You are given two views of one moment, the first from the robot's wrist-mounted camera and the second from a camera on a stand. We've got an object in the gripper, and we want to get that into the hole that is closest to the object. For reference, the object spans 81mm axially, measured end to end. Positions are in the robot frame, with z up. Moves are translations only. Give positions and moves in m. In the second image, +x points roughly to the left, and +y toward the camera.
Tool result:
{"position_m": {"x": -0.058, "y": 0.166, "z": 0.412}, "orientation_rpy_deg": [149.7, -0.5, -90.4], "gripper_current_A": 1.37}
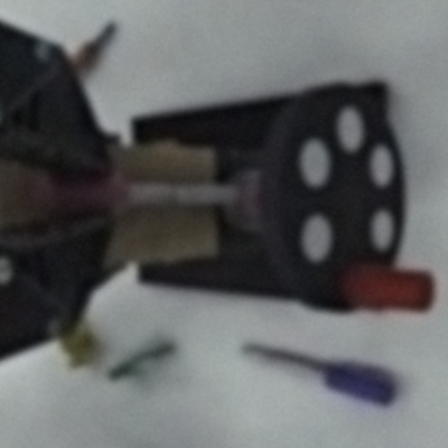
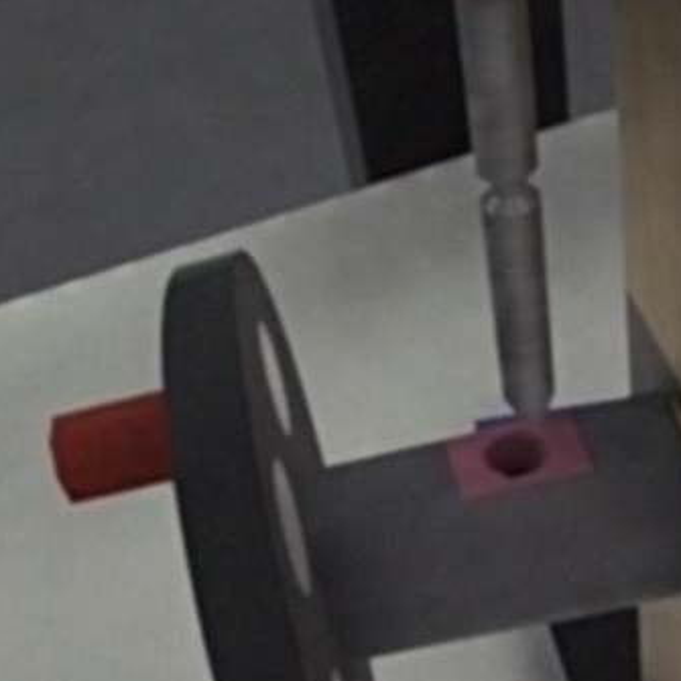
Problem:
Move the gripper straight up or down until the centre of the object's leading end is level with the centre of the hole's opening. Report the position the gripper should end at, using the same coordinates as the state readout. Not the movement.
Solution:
{"x": -0.058, "y": 0.166, "z": 0.403}

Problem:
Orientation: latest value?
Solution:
[149.7, -0.5, -90.4]

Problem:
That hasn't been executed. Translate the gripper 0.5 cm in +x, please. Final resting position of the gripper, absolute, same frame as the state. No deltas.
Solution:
{"x": -0.053, "y": 0.166, "z": 0.412}
